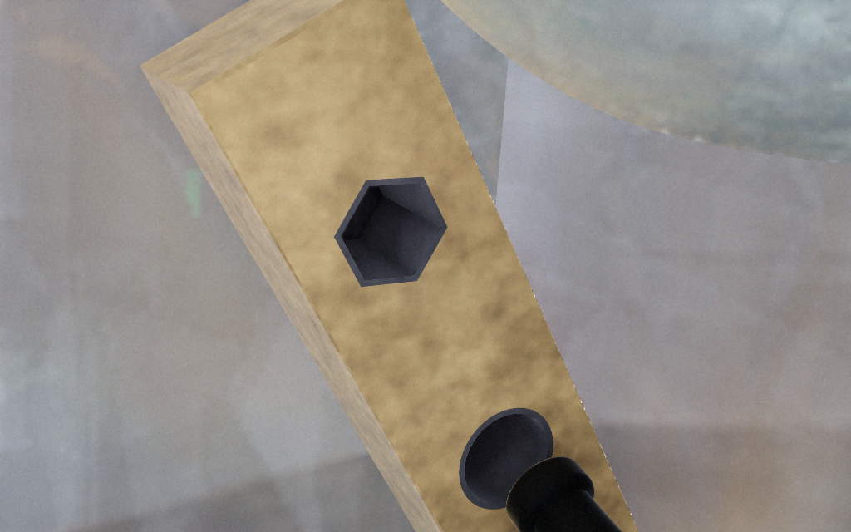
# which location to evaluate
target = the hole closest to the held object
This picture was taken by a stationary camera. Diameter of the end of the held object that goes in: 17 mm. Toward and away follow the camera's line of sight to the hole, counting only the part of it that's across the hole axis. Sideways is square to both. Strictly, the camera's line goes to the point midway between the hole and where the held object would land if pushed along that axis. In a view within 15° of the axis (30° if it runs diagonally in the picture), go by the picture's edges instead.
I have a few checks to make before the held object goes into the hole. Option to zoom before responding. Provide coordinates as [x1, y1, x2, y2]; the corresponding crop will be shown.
[400, 312, 620, 532]
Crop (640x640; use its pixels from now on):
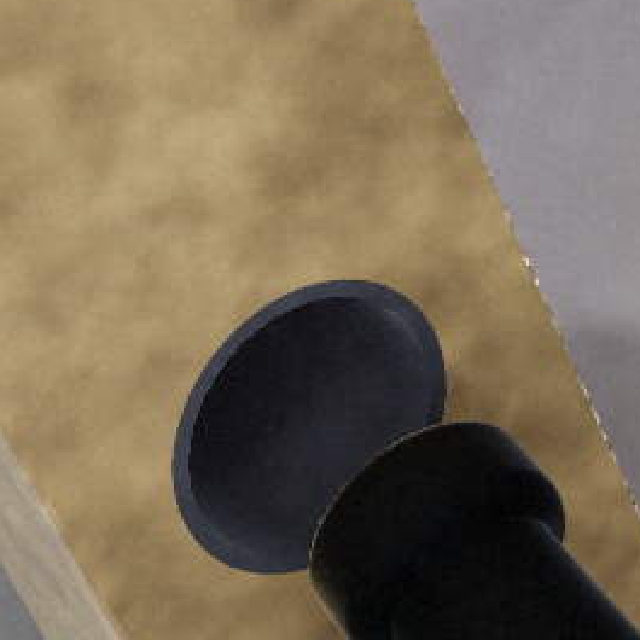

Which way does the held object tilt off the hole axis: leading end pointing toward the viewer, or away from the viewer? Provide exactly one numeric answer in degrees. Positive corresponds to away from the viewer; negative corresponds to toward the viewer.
-12

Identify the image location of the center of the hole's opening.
x=312, y=428

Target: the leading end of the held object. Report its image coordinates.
x=408, y=510

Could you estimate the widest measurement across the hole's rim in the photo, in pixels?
285

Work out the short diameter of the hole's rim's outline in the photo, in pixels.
210

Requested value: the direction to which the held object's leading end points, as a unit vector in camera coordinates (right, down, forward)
[-0.47, -0.52, 0.71]

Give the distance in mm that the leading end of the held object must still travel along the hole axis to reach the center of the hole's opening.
13.0 mm

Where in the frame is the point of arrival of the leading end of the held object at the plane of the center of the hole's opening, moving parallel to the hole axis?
x=306, y=425

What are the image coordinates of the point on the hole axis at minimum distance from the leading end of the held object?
x=414, y=513
